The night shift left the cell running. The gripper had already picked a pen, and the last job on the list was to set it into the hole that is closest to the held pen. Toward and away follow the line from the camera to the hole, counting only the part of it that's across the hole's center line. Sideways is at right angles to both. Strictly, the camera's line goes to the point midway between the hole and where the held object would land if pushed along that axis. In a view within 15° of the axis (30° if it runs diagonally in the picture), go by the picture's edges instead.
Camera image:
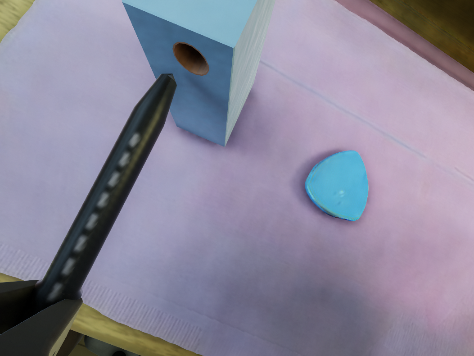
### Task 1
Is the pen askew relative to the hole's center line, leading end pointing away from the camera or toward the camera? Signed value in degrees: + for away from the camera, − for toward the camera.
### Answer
-4
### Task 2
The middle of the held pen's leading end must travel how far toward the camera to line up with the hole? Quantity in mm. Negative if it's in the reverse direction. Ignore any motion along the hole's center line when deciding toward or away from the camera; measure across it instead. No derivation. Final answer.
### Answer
7.5
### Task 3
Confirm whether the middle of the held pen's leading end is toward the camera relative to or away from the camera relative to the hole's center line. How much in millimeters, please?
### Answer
7.5 mm away
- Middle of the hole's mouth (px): (191, 60)
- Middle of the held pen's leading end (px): (172, 73)
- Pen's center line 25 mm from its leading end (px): (138, 138)
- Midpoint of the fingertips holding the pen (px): (52, 306)
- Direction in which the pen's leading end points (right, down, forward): [0.43, -0.90, 0.10]
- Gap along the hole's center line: 3.6 mm
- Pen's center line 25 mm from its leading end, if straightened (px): (139, 137)
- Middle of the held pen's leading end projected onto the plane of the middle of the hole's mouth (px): (177, 64)
